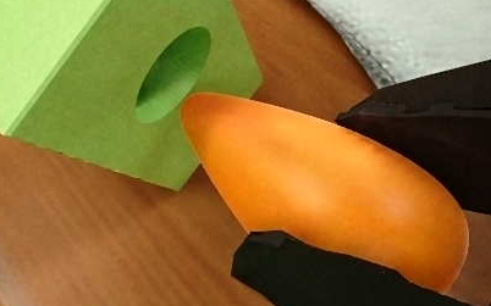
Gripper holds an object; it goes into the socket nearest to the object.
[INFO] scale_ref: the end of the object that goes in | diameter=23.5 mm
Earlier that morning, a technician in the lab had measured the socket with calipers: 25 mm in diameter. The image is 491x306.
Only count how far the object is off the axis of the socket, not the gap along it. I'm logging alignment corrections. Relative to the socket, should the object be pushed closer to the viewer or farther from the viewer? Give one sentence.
It should be pushed closer to the viewer.
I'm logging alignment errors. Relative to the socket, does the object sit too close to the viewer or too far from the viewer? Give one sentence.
It sits too far from the viewer.
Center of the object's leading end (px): (184, 101)
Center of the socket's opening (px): (174, 76)
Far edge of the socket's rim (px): (190, 89)
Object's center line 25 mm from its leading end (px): (276, 169)
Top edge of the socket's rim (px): (208, 29)
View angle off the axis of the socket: 67°
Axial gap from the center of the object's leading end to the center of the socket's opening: 2.7 mm
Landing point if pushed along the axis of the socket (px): (175, 95)
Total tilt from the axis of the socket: 1°
